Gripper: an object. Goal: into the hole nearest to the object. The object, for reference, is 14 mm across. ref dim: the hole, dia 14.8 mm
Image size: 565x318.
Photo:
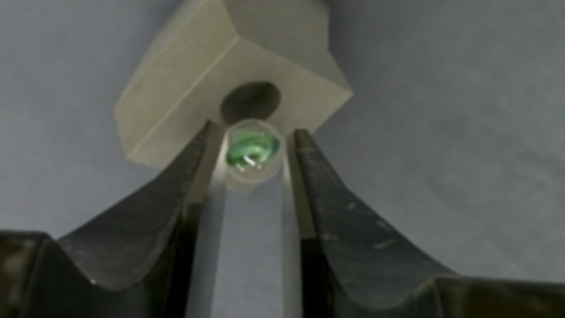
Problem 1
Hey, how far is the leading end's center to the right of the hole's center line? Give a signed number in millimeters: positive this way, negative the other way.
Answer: -3.3
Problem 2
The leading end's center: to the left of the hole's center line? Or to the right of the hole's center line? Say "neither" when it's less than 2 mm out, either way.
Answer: left
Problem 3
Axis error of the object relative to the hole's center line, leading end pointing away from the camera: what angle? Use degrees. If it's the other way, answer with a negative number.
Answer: -9
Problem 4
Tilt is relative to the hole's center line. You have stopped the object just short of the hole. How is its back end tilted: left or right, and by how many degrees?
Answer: Left, 3°
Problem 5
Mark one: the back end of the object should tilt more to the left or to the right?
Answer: right
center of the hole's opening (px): (250, 104)
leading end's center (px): (243, 125)
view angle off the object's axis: 60°
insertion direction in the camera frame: [-0.29, -0.65, 0.70]
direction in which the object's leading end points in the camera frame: [-0.28, -0.77, 0.58]
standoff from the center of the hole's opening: 4.5 mm
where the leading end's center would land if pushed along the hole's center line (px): (237, 111)
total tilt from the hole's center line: 10°
